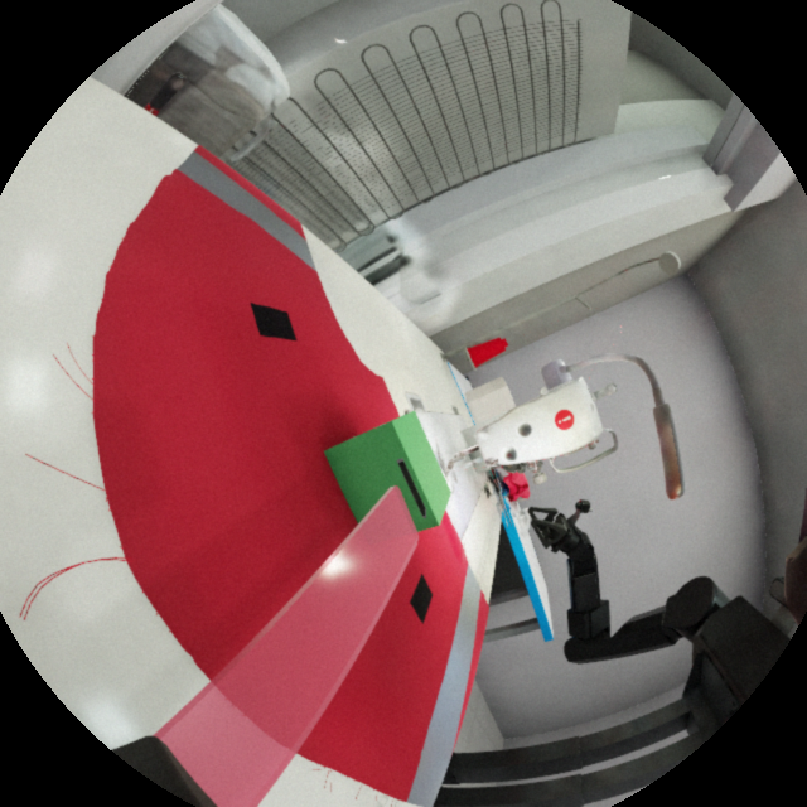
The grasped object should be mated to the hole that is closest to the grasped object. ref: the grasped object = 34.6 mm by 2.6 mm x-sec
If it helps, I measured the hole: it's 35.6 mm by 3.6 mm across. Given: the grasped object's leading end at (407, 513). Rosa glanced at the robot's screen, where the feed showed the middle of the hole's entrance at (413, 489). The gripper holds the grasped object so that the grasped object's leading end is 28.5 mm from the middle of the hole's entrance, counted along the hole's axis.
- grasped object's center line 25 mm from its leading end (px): (390, 541)
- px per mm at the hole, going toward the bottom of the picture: 1.6
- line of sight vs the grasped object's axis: 34.4°
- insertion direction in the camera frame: [0.27, -0.09, 0.96]
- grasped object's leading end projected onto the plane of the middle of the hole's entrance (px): (420, 493)
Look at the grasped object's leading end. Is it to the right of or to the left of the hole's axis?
right
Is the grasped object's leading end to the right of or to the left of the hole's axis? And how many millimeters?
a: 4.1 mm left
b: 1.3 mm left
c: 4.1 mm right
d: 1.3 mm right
c
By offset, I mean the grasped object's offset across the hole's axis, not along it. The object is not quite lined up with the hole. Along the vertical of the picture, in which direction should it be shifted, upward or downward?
Upward
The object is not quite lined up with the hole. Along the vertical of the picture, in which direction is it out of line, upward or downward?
Downward
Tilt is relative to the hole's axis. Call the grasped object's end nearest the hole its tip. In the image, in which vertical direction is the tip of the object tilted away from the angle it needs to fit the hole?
Up
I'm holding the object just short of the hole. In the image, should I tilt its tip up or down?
Down
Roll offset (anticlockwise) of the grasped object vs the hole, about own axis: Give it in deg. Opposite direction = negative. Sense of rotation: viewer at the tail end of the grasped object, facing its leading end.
-4.9
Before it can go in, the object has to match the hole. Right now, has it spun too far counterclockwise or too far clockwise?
clockwise
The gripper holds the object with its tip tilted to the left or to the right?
The tip is tilted to the right.
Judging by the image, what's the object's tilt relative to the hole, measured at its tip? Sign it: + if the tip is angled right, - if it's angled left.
2.1°
